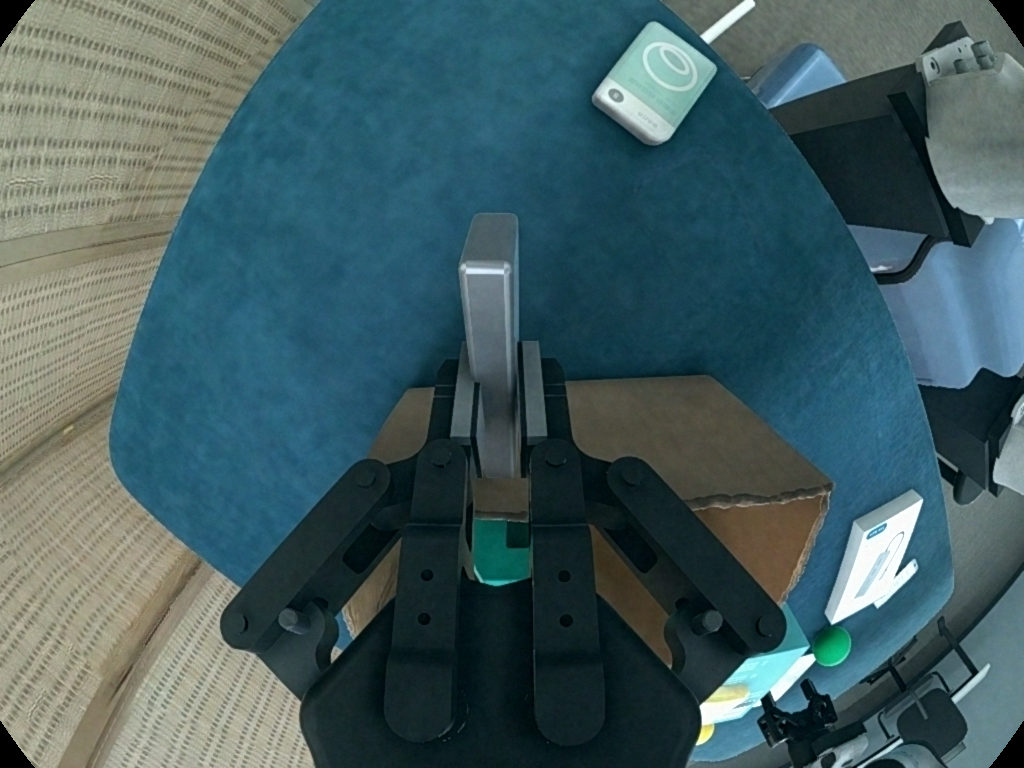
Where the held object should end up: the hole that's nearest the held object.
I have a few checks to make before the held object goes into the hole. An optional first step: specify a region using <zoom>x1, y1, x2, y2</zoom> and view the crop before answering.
<zoom>270, 200, 730, 660</zoom>
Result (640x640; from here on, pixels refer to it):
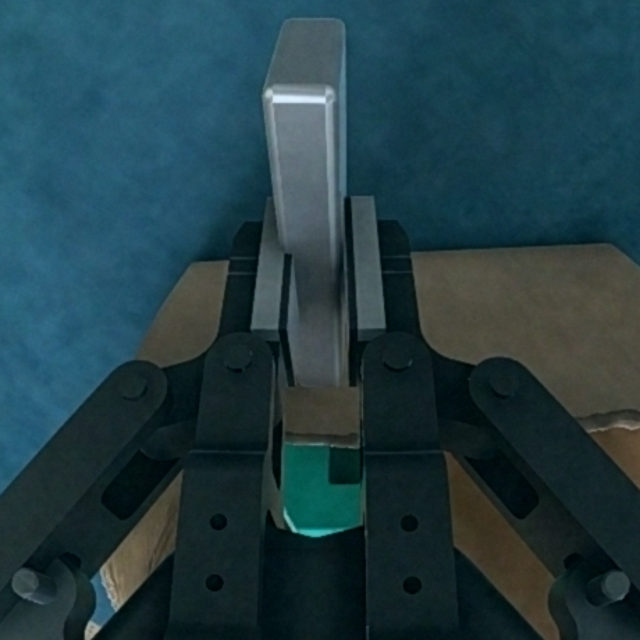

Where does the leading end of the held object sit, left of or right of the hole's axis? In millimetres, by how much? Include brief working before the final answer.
Leading end at [323, 347], hole at [344, 451]
Gap along the axis ≈ 86.4 mm
Pushed straight in, it lands at [332, 456]
Its miss has a component of 12.7 px left
Scale that way ≈ 2.42 px/mm
Offset = 12.7 / 2.42 = 5.2 mm
Answer: Left, 5.2 mm

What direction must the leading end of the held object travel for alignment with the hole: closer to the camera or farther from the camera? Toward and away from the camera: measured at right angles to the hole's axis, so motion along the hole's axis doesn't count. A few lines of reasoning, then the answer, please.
Leading end at [323, 347], hole at [344, 451]
Gap along the axis ≈ 86.4 mm
Pushed straight in, it lands at [332, 456]
Its miss has a component of 4.7 px closer to the camera
Scale that way ≈ 2.21 px/mm
Offset = 4.7 / 2.21 = 2.1 mm
Answer: Farther

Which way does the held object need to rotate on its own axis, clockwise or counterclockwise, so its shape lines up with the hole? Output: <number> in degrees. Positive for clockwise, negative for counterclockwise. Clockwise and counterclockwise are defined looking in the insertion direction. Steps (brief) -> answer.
Across its leading end, its midline runs from [302, 346] to [344, 348]
Matched to the hole, that would run from [302, 347] to [344, 346]
So it's rolled about 3° clockwise
Answer: -3

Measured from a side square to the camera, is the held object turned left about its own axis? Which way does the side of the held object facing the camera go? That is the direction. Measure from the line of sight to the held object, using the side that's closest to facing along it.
Yes
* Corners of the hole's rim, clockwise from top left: [328, 419], [360, 419], [362, 484], [327, 484]
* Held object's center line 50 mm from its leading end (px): [316, 225]
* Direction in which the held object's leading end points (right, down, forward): [0.01, 0.66, 0.75]
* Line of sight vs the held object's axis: 33 degrees
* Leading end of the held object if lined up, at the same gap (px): [341, 339]
